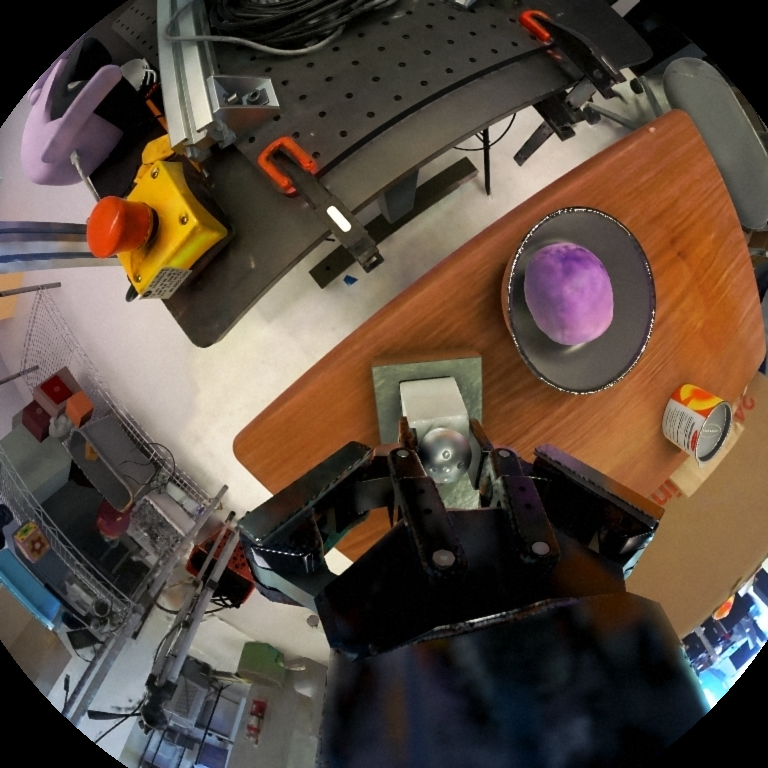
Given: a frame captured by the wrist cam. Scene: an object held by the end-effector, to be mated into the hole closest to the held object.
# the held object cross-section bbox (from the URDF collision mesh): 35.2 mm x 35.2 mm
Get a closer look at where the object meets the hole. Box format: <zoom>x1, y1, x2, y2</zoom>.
<zoom>320, 350, 500, 530</zoom>
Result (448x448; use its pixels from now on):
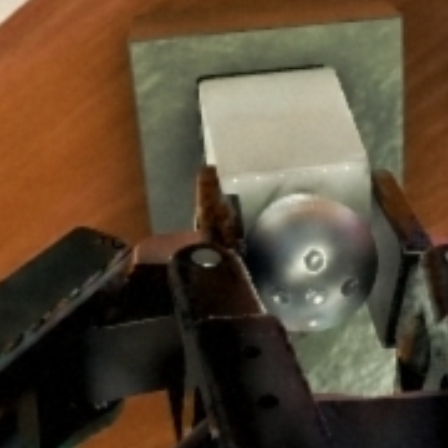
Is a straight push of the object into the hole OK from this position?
Yes. It's lined up and straight, so push it straight in.
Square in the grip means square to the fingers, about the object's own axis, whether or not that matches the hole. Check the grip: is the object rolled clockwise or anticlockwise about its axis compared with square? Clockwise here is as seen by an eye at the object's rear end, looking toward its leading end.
Anticlockwise
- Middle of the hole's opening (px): (269, 135)
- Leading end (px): (271, 137)
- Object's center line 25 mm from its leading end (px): (282, 174)
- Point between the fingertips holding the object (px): (291, 207)
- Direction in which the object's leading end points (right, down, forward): [0.03, -0.28, 0.96]
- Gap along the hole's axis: 0.7 mm
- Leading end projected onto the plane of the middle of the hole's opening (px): (271, 136)
